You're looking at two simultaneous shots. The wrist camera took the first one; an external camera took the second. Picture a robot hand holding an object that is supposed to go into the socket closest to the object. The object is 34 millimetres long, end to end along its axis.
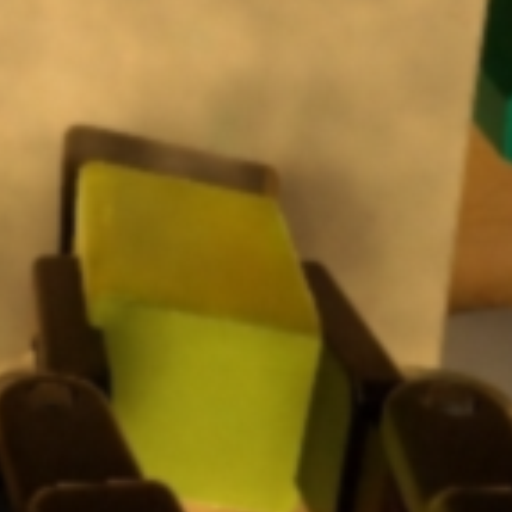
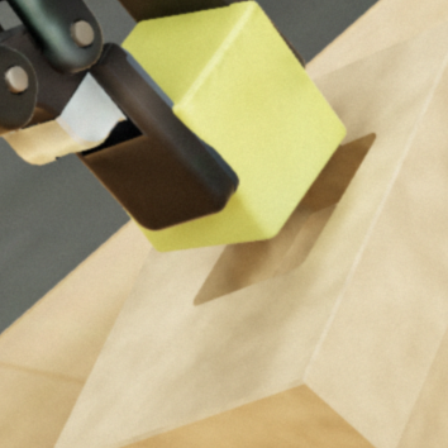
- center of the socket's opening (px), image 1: (165, 247)
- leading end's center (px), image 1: (170, 264)
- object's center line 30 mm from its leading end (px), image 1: (196, 393)
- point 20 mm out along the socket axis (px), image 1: (179, 293)
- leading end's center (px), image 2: (252, 192)
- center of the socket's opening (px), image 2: (283, 219)
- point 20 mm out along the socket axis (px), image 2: (210, 152)
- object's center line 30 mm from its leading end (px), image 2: (169, 77)
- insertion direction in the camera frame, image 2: [0.70, 0.62, 0.35]
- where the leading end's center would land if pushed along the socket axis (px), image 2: (283, 220)
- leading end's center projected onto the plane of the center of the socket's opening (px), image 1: (165, 246)
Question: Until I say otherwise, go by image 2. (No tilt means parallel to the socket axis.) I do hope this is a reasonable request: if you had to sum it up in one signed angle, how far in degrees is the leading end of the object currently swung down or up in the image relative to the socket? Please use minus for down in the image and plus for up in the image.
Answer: -10°
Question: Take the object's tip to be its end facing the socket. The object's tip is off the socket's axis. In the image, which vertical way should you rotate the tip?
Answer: Up
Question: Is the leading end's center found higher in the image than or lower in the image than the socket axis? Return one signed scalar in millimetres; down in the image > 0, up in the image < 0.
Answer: 0.2
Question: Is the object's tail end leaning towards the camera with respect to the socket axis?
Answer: yes
